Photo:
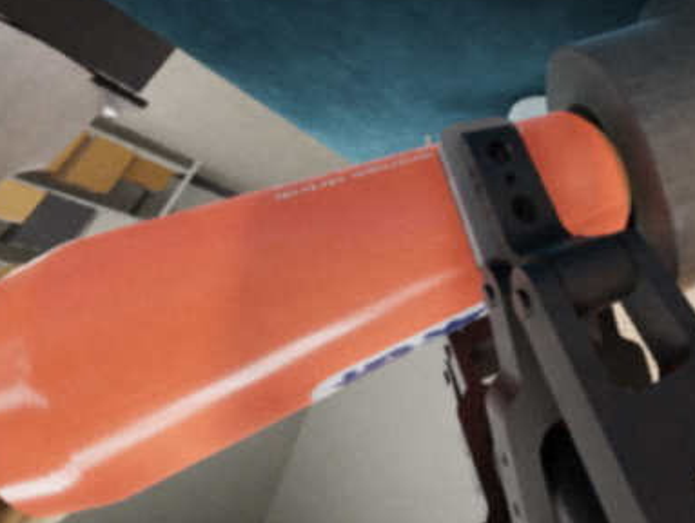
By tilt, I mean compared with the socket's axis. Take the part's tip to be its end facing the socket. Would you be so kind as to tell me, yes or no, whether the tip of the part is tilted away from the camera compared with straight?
Yes
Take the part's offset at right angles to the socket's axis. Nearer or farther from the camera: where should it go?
farther
